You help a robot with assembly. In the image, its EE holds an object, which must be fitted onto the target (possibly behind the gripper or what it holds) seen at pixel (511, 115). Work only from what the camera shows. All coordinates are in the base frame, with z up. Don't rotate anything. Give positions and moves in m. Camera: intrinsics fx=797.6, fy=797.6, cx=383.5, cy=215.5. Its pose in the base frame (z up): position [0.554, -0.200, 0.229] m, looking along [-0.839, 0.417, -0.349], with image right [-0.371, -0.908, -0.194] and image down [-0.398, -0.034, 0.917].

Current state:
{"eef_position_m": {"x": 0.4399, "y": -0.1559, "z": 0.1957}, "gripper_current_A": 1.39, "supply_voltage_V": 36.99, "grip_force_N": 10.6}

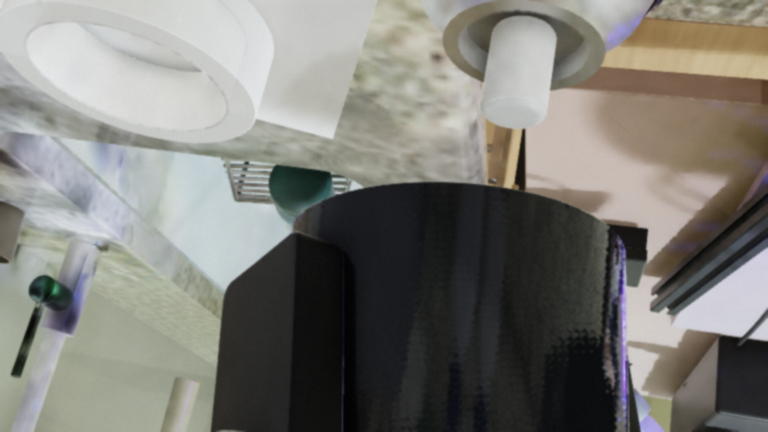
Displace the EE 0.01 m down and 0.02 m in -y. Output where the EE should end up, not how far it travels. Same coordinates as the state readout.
{"x": 0.4399, "y": -0.1759, "z": 0.1857}
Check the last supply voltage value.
36.99 V
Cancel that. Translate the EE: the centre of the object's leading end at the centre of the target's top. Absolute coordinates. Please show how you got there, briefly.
Now at {"x": 0.4399, "y": -0.1559, "z": 0.1957}
Move by {"x": -0.0095, "y": -0.0027, "z": -0.0306}
x: 0.4399 - 0.0095 = 0.4304
y: -0.1559 - 0.0027 = -0.1586
z: 0.1957 - 0.0306 = 0.1651
Answer: {"x": 0.4304, "y": -0.1586, "z": 0.1651}
